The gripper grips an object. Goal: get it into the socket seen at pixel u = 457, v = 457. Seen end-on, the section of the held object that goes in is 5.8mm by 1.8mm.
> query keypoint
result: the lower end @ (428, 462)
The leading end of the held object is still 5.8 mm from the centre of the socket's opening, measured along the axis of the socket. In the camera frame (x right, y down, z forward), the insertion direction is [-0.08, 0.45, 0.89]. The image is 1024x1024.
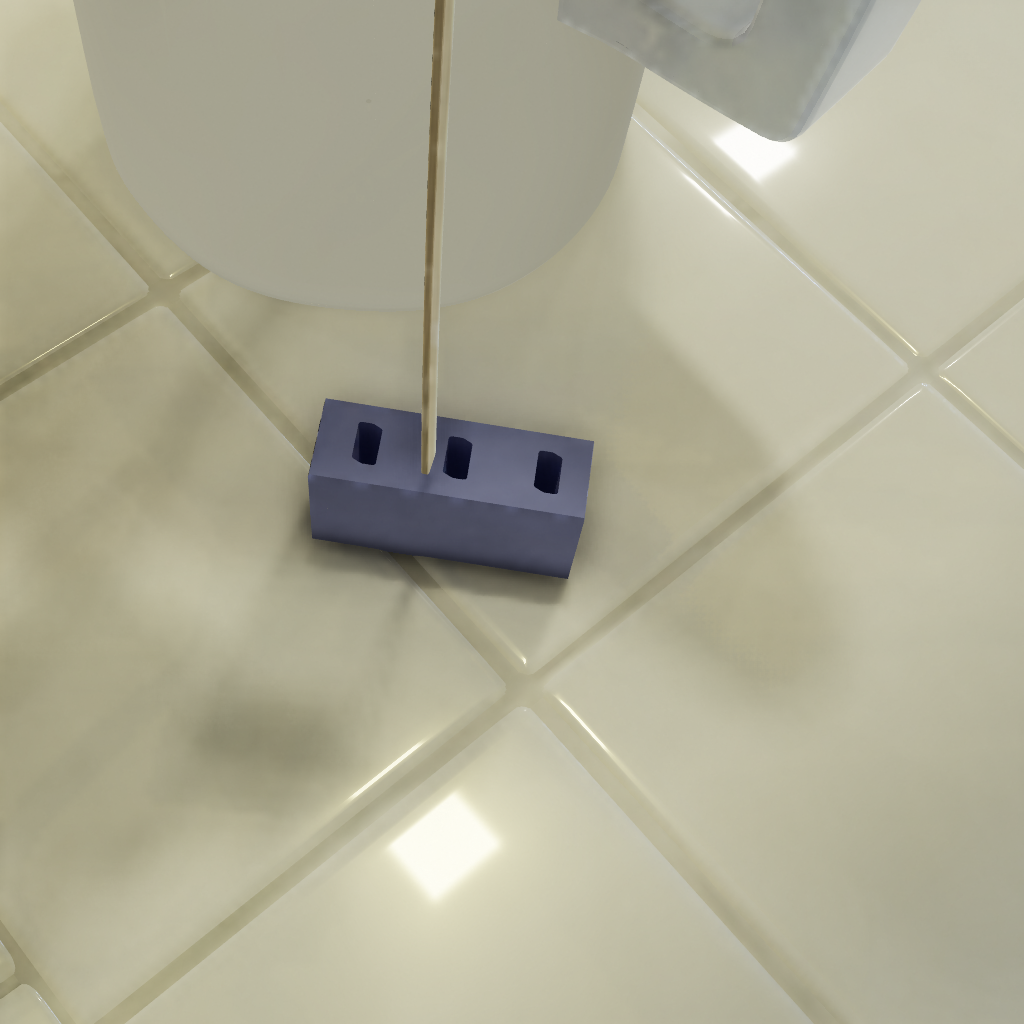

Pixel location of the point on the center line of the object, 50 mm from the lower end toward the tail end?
(438, 290)
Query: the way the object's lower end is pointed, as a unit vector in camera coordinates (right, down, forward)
[-0.08, 0.47, 0.88]
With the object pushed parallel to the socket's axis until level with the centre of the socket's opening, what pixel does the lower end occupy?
(427, 478)
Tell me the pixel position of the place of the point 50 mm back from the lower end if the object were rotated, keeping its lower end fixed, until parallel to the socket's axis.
(441, 296)
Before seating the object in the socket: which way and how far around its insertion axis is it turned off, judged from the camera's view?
clockwise 7°
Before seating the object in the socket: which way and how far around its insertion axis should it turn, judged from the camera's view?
counterclockwise 7°
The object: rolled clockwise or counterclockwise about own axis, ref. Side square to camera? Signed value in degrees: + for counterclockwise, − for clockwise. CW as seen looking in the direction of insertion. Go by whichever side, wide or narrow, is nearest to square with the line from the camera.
-13
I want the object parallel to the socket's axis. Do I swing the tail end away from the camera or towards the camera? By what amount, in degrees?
towards, 1 deg
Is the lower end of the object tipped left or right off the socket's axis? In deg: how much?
right, 1 deg
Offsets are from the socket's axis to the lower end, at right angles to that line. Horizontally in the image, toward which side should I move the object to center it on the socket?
The right.
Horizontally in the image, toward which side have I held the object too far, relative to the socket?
The left.
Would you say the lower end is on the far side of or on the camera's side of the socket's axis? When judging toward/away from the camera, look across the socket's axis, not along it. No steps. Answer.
camera's side
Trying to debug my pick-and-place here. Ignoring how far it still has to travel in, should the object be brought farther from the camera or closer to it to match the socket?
Farther
